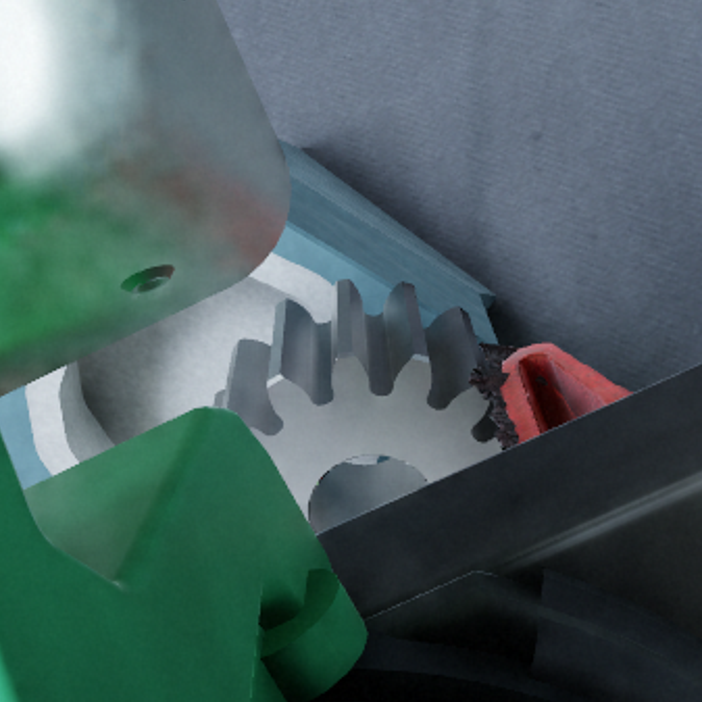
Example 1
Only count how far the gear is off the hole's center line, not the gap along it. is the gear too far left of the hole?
no
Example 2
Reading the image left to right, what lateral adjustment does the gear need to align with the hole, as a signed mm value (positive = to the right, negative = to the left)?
-23 mm
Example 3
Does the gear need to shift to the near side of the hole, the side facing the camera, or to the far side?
far
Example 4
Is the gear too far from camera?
No
